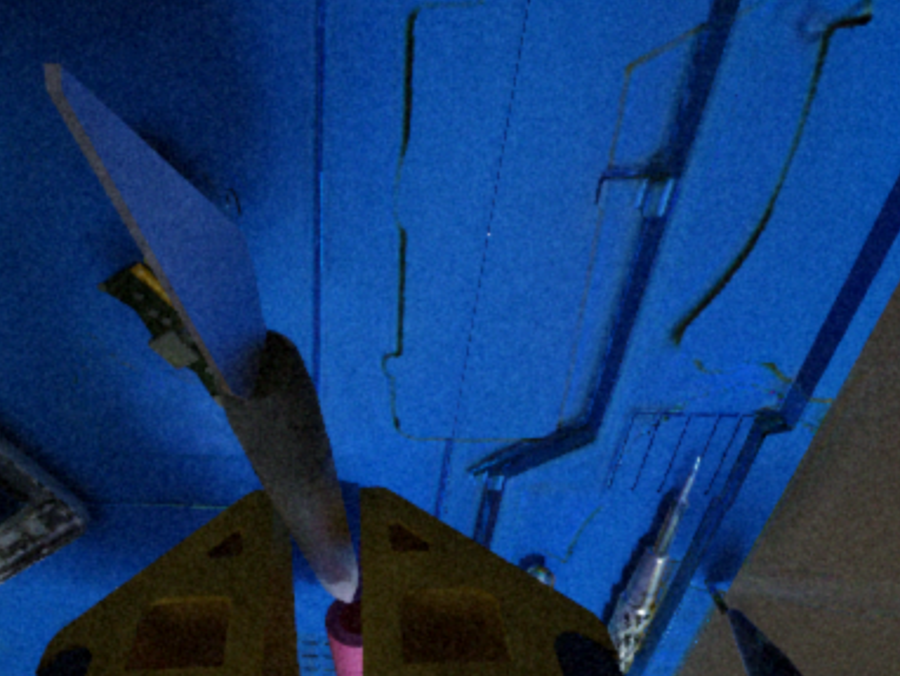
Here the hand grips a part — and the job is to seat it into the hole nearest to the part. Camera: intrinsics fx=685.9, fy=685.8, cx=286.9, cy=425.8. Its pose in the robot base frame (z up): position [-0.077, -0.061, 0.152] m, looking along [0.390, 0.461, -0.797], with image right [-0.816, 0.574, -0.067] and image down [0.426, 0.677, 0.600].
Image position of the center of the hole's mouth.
(359, 617)
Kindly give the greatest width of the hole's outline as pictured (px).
41 px
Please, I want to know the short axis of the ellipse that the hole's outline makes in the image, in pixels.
34 px
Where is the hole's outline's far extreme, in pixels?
(356, 601)
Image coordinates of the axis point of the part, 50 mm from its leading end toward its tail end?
(334, 563)
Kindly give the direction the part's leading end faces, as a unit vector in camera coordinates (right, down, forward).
[0.13, 0.36, 0.92]
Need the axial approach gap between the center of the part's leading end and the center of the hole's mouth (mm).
1.9 mm
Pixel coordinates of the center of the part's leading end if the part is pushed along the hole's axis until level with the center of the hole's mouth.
(348, 603)
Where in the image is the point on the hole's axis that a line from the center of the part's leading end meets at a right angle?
(358, 612)
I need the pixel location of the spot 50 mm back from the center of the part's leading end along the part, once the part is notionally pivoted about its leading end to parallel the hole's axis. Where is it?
(318, 440)
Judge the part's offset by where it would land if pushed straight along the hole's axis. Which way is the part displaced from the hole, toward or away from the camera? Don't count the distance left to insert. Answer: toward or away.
away
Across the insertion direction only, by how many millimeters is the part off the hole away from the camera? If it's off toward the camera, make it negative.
+4.7 mm
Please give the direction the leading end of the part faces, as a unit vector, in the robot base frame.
[0.41, 0.74, -0.53]
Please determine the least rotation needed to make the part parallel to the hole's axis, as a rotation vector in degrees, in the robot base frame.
[29, -14, 3]
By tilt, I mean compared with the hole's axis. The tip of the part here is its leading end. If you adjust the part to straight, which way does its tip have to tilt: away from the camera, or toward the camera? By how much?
Toward the camera, 32.2 degrees
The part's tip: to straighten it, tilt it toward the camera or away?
Toward, by 32.2°.
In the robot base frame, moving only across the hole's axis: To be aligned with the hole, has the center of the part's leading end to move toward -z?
No
